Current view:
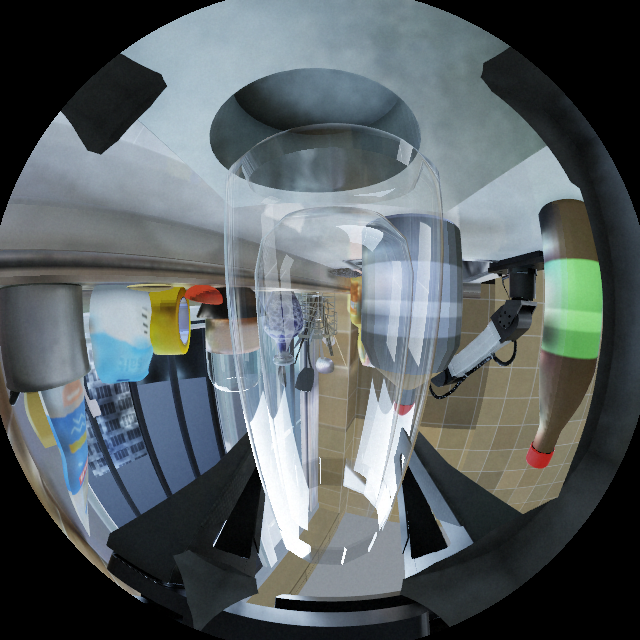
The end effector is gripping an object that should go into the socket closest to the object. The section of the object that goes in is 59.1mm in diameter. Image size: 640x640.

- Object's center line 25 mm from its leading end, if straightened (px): [333, 252]
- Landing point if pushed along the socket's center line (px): [332, 150]
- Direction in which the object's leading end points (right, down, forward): [-0.01, -0.97, -0.24]
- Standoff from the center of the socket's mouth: 8.0 mm
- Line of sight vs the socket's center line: 53°
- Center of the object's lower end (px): [332, 171]
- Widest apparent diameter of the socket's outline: 212 px
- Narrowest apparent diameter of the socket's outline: 123 px
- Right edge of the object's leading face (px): [420, 178]
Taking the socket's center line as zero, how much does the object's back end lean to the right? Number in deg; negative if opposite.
1
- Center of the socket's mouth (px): [314, 149]
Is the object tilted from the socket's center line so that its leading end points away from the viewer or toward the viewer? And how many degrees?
9° toward
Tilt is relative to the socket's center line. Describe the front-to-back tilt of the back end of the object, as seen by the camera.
Leaning away from the camera
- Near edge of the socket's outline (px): [309, 67]
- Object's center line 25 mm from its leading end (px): [334, 253]
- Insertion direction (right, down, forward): [0.01, -1.00, -0.09]
